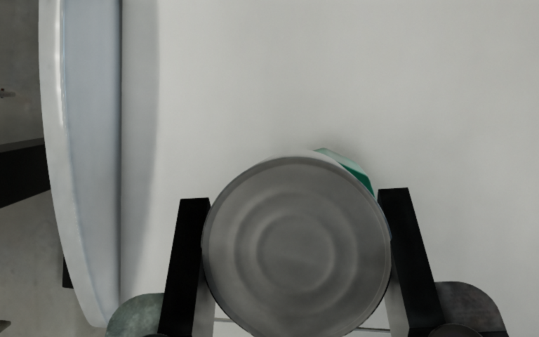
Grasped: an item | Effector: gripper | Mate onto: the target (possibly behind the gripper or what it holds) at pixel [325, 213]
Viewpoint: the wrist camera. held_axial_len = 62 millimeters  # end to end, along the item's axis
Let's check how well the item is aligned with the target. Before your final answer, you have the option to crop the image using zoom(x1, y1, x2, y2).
zoom(170, 87, 420, 337)
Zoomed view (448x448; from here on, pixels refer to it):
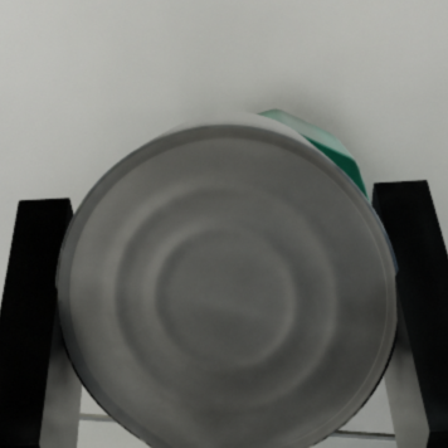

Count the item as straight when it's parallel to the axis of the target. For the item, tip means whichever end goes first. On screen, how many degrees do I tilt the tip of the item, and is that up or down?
4°, up

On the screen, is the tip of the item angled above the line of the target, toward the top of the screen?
No

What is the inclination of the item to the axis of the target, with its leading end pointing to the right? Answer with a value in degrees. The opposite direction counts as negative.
+1

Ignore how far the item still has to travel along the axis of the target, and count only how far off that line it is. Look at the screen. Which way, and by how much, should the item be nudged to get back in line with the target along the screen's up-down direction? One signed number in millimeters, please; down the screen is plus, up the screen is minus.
+4.0 mm

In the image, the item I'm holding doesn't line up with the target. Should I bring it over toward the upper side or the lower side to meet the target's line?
lower
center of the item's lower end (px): (231, 223)
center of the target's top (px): (278, 226)
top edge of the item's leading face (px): (232, 111)
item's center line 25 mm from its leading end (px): (229, 246)
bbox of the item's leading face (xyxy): [120, 112, 344, 333]
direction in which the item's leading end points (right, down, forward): [0.07, -0.07, 1.00]

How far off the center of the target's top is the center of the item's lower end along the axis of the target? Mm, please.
Can't tell exactly from nearly end-on: roughly 4 to 25 mm. A look from the side would help.
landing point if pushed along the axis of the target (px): (231, 207)
